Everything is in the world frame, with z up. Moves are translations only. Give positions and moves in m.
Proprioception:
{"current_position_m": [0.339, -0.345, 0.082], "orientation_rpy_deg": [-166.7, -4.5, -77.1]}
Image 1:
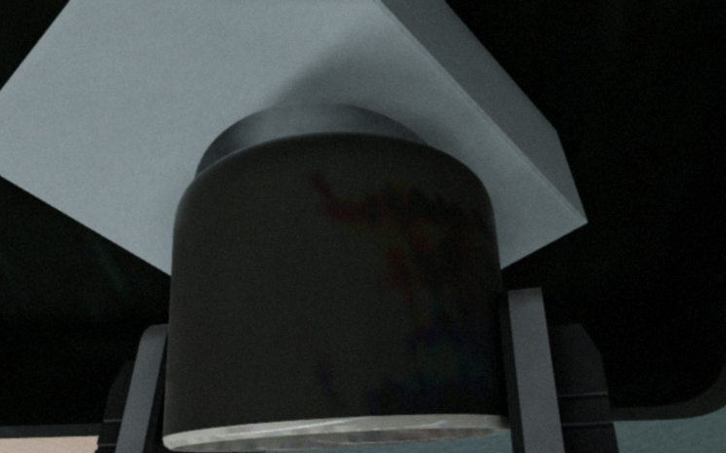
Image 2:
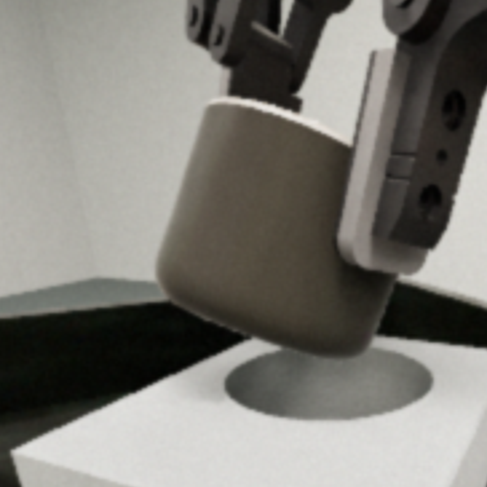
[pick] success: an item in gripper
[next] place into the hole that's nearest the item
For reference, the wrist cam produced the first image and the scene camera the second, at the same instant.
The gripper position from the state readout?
[0.339, -0.345, 0.082]
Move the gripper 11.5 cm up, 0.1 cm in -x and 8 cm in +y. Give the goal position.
[0.338, -0.265, 0.197]
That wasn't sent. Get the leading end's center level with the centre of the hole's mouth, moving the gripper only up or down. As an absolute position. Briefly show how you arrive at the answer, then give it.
Now at [0.339, -0.345, 0.082]
Move by [0.000, 0.000, -0.014]
x: 0.339 + 0.000 = 0.339
y: -0.345 + 0.000 = -0.345
z: 0.082 - 0.014 = 0.068
Answer: [0.339, -0.345, 0.068]
